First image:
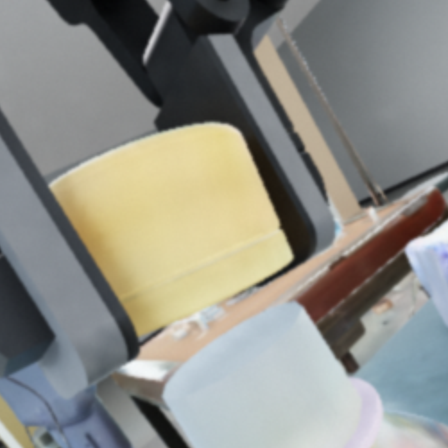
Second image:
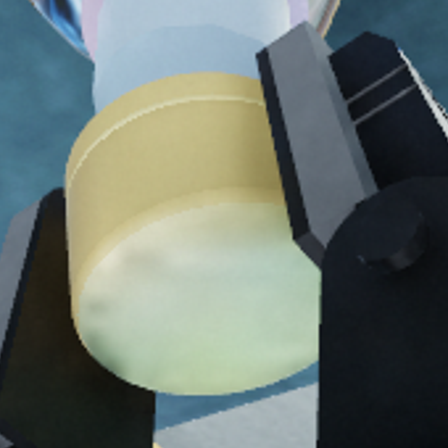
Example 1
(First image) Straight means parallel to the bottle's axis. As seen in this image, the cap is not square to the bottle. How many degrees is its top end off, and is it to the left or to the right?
8 degrees, to the right
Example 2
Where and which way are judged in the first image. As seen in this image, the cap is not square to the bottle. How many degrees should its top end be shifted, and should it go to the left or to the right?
8 degrees, to the left
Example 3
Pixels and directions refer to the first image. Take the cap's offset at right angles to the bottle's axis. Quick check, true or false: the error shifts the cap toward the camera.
True
